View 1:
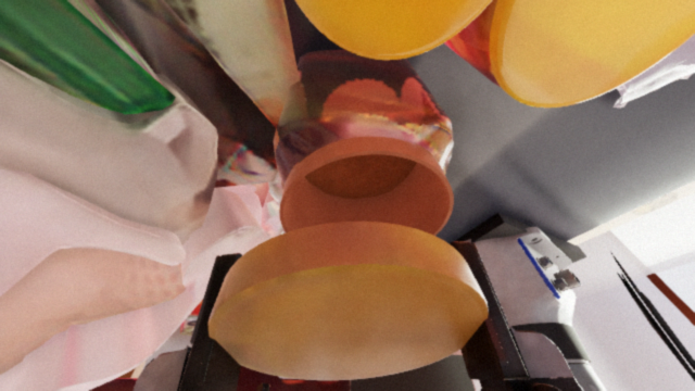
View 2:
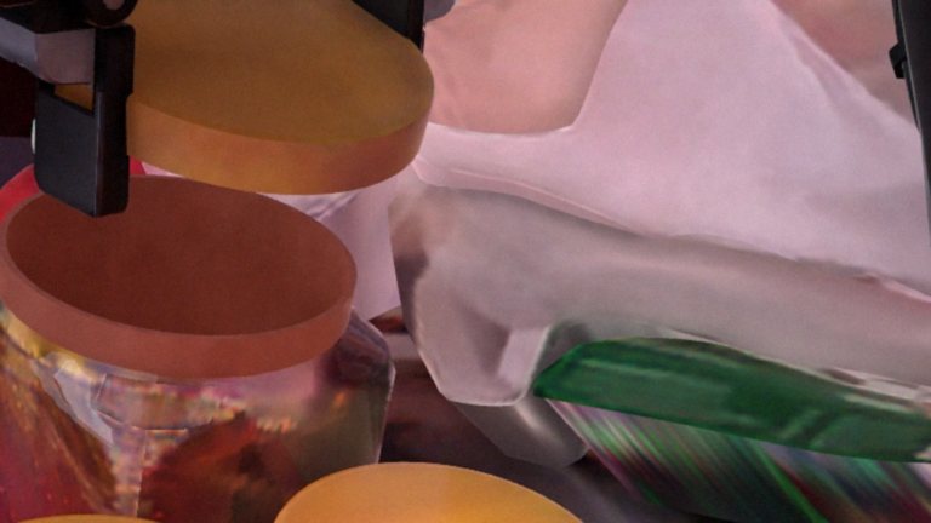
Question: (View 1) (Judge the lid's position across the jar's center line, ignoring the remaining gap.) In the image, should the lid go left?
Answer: No
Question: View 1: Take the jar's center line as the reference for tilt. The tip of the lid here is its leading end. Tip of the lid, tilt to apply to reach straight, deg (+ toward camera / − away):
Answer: 7°
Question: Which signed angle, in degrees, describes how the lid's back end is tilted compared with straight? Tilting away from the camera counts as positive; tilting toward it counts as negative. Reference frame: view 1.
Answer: -7°
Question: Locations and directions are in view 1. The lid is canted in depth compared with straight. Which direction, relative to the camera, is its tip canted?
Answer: Away from the camera
